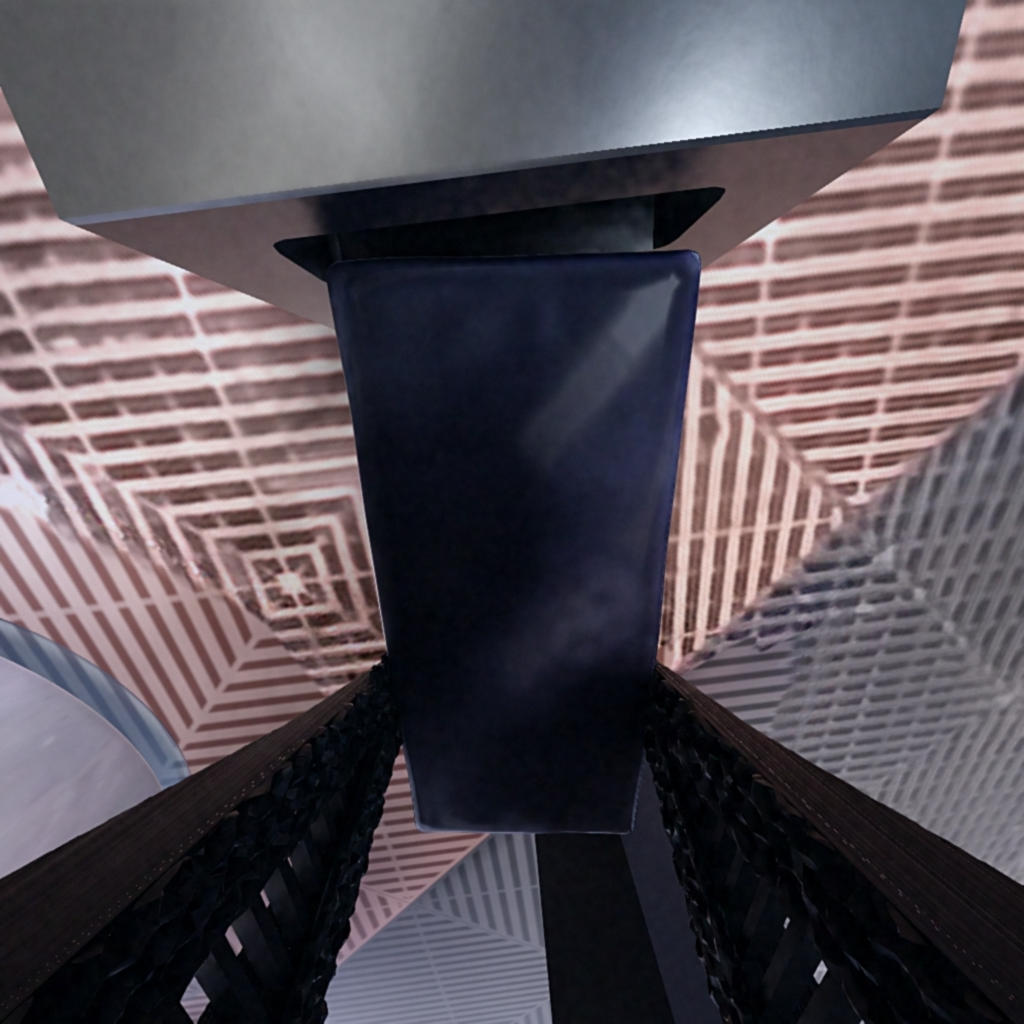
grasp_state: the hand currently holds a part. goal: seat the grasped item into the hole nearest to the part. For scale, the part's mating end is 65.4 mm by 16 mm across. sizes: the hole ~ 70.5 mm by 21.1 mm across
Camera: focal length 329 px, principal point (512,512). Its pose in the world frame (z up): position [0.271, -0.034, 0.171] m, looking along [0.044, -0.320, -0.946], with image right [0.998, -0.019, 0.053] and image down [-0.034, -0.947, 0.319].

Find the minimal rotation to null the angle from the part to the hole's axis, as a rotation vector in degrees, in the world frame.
[2, 0, 4]
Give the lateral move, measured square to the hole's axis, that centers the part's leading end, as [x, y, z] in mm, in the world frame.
[-2.1, -0.2, 2.4]
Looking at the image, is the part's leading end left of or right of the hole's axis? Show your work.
Leading end at (509,265), hole at (497,245)
Gap along the axis ≈ 2.4 mm
Pushed straight in, it lands at (508,249)
Its miss has a component of 11.0 px right
Scale that way ≈ 5.53 px/mm
Offset = 11.0 / 5.53 = 2.0 mm
So: Right
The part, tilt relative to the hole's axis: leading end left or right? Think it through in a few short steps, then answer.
Leading end at (509,265)
50 mm back along its center line: (516,519)
If it were straight, that would be at (531,515)
The difference has a component of 15.8 px left
At about 4.29 px/mm, that's 15.8 / 4.29 = 3.7 mm
Its back end leans asin(3.7 / 50) = 4° that way, so its leading end points right
So: Right
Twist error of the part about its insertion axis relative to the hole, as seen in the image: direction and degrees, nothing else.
counterclockwise 2°
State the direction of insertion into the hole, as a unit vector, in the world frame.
[-0.08, 1.00, 0.00]
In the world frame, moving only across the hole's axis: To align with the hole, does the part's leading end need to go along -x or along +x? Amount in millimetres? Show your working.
Move right ≈ -2.0 mm, along [0.99, 0.08, 0.07]
Move farther from the camera ≈ -2.5 mm, along [0.07, 0.01, -1.00]
x: -2.0 × 0.99 + -2.5 × 0.07 = -2.2 mm
So: -x, 2.2 mm
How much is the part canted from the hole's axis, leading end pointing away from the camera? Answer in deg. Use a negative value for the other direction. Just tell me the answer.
2
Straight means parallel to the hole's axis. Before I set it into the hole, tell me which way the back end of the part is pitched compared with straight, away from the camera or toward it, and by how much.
Toward the camera by 2°
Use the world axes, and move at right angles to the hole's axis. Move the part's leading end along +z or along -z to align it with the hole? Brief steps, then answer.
Move right ≈ -2.0 mm, along [0.99, 0.08, 0.07]
Move farther from the camera ≈ -2.5 mm, along [0.07, 0.01, -1.00]
z: -2.0 × 0.07 + -2.5 × -1.0 = 2.4 mm
So: +z
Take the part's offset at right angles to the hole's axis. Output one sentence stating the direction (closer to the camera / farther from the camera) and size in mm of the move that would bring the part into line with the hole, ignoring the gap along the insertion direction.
Move it 2.5 mm closer to the camera.
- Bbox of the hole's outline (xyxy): [261, 183, 736, 287]
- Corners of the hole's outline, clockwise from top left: (261,242), (736,183), (669,247), (332,287)
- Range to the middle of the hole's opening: 7.5 cm
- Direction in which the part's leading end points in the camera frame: [-0.03, -0.96, -0.29]
